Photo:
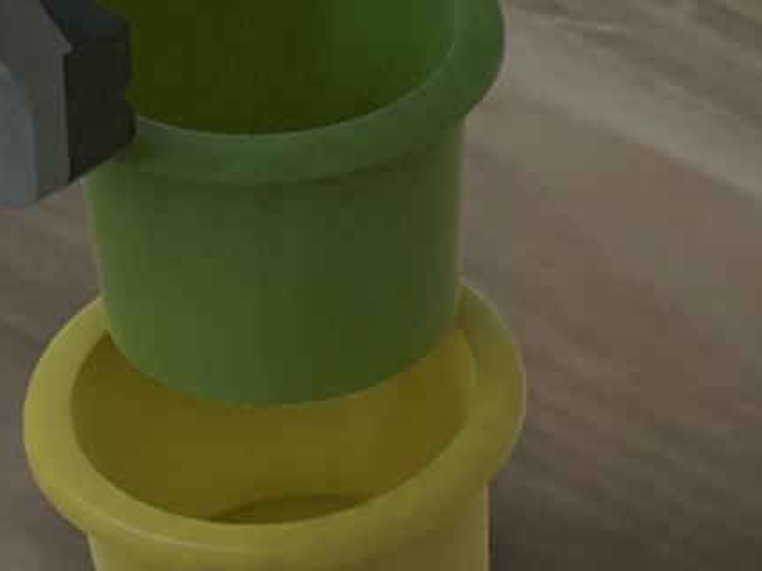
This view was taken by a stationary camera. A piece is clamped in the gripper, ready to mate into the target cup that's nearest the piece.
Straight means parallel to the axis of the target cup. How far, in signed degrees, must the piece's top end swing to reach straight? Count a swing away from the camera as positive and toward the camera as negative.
-3°
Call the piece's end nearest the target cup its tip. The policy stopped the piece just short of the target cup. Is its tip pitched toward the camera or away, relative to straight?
Its tip is pitched toward the camera.
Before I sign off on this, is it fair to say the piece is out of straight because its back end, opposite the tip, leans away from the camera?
Yes
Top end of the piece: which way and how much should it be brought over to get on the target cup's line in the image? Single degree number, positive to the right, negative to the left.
-2°
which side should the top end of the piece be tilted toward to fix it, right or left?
left
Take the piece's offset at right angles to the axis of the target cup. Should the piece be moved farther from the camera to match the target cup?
No
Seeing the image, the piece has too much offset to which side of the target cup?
The right
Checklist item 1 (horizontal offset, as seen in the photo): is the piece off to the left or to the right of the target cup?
Right
